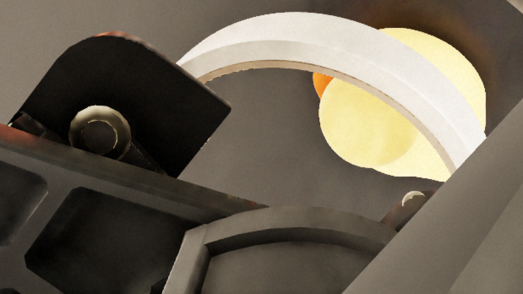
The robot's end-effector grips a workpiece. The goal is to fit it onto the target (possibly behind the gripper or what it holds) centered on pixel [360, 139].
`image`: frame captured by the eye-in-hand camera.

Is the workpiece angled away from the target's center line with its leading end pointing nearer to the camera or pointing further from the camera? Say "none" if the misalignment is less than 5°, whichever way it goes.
none
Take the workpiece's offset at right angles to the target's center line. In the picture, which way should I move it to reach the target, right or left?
right
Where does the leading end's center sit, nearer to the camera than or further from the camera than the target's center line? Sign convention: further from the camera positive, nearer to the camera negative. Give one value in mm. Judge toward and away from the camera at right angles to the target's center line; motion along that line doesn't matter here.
+8.9
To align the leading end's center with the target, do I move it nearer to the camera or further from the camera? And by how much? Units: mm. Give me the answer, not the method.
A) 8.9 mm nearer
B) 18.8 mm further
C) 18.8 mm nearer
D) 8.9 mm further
A
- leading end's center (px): (312, 181)
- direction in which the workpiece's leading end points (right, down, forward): [0.26, -0.43, 0.87]
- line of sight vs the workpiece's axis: 34°
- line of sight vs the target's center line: 30°
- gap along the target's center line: 13.5 mm
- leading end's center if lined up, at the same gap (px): (349, 165)
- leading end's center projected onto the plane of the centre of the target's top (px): (325, 155)
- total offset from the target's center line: 11.1 mm
